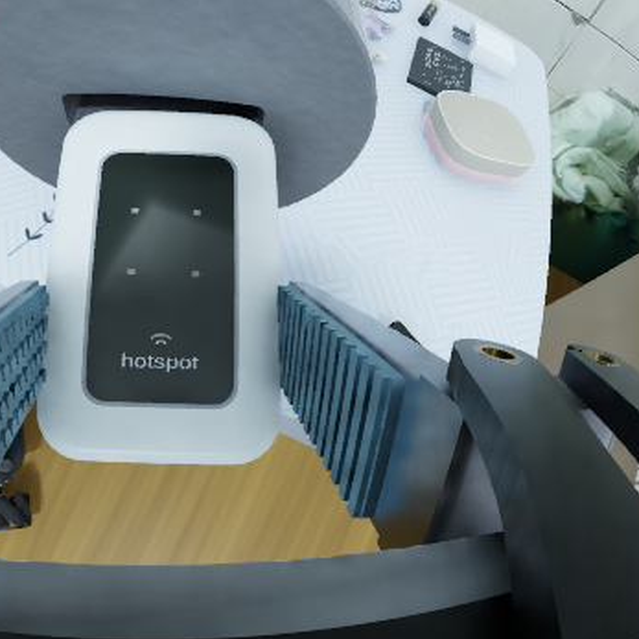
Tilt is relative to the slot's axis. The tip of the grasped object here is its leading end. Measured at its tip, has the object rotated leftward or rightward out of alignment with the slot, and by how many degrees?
Leftward, 6°
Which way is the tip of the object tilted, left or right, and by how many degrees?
Left, 6 degrees
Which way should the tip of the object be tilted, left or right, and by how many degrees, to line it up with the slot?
Right, 6 degrees
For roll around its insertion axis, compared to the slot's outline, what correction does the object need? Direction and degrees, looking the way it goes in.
Counterclockwise 3°
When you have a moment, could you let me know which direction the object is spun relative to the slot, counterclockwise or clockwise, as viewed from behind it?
Clockwise
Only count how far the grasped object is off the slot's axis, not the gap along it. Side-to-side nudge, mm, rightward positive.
-3 mm
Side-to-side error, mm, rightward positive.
3 mm
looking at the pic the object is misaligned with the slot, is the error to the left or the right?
to the right
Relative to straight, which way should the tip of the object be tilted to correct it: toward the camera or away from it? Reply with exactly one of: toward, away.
away
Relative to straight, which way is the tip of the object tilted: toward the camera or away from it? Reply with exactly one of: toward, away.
toward
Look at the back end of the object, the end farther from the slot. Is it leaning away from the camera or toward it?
Away
